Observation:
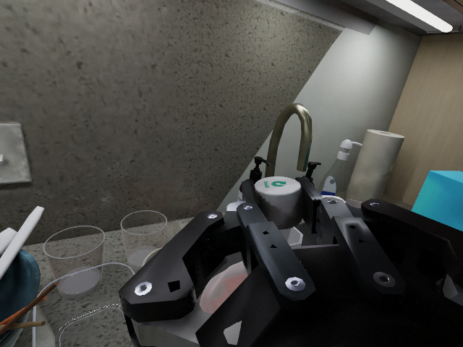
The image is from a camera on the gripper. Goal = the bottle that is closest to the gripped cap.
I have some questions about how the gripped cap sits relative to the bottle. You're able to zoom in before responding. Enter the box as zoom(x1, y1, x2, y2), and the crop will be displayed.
zoom(240, 160, 340, 260)
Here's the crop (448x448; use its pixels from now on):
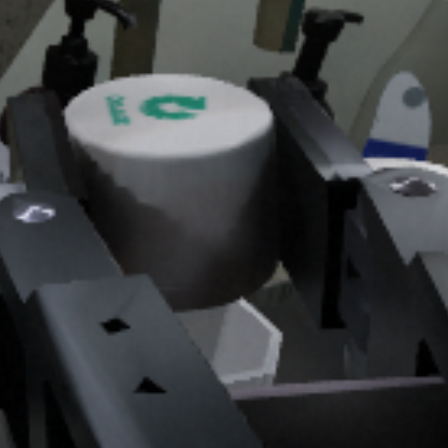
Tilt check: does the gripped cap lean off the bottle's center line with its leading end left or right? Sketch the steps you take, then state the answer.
Leading end at (166,251)
20 mm back along its center line: (167,131)
If it were straight, that would be at (193,132)
The difference has a component of 26.0 px left
At about 7.11 px/mm, that's 26.0 / 7.11 = 3.7 mm
Its tail end leans asin(3.7 / 20) = 11° that way, so its leading end points right
Final answer: right
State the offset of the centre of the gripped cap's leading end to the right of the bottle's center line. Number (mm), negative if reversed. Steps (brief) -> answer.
Leading end at (166,251), bottle at (191,325)
Gap along the axis ≈ 6.7 mm
Pushed straight on, it lands at (157,289)
Its miss has a component of 41.0 px left
Scale that way ≈ 6.92 px/mm
Offset = 41.0 / 6.92 = 5.9 mm
Final answer: -5.9
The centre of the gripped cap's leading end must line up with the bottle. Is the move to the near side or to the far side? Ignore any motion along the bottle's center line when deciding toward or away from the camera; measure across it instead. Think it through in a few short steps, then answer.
Leading end at (166,251), bottle at (191,325)
Gap along the axis ≈ 6.7 mm
Pushed straight on, it lands at (157,289)
Its miss has a component of 26.1 px to the far side
Scale that way ≈ 3.54 px/mm
Offset = 26.1 / 3.54 = 7.4 mm
Final answer: near side
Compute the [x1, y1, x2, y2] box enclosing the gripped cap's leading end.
[56, 199, 278, 313]
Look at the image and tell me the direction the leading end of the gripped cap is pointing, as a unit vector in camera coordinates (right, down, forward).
[0.06, 0.93, 0.36]
